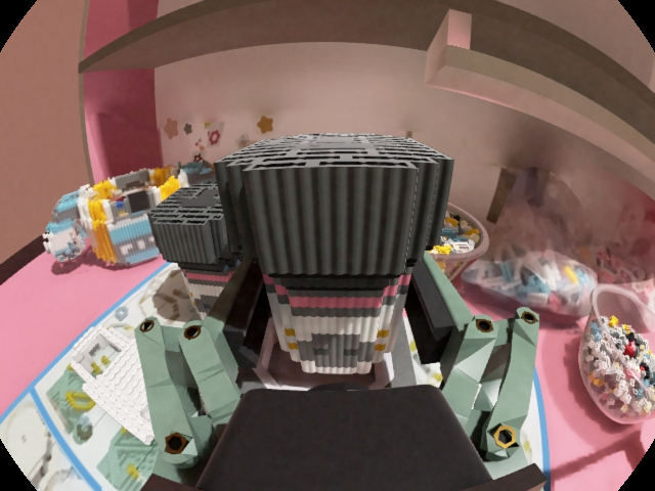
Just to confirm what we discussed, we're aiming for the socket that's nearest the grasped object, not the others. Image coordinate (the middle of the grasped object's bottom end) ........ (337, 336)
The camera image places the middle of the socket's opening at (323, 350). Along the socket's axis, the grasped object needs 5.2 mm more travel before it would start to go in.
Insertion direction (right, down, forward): [-0.07, 0.86, 0.51]
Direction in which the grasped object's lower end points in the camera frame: [0.03, 0.87, 0.49]
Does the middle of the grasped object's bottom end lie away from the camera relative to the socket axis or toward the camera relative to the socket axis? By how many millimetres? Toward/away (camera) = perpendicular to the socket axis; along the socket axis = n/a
7 mm away
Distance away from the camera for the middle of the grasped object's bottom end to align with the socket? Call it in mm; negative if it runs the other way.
-7
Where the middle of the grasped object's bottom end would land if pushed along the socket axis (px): (336, 341)
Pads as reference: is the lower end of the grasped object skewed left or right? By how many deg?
1° left
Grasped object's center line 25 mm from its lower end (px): (337, 304)
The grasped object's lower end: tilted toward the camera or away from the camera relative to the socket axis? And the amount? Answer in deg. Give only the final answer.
1° toward
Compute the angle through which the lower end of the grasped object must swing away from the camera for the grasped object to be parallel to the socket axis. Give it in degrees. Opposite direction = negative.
+1
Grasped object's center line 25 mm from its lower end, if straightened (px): (342, 305)
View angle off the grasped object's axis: 41°
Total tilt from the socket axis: 6°
